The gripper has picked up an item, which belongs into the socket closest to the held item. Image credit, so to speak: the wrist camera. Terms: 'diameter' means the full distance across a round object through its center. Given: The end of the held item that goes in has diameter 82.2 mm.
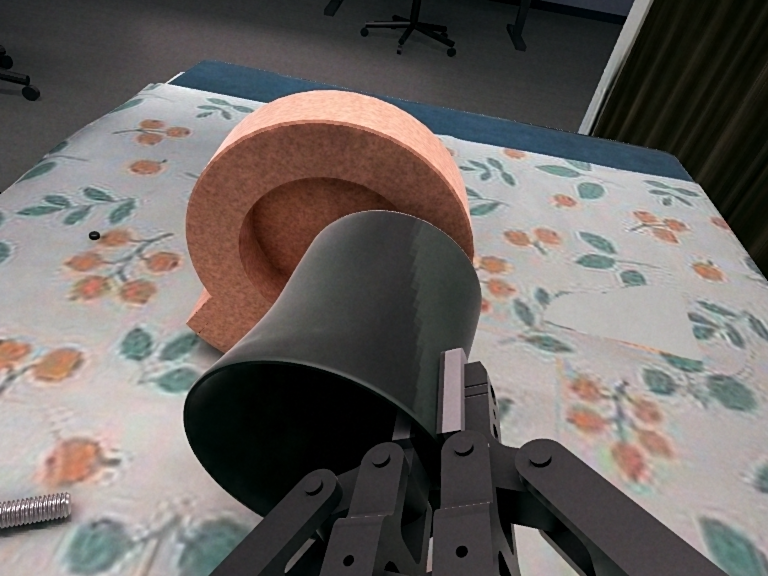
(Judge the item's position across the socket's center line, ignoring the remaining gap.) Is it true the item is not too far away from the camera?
No

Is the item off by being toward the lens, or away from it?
Away from the lens, 1.7 mm.

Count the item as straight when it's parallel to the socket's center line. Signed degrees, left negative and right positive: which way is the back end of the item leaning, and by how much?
-12°

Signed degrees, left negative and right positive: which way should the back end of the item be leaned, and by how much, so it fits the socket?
+12°

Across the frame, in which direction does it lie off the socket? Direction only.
right

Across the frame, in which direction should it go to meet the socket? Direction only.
left
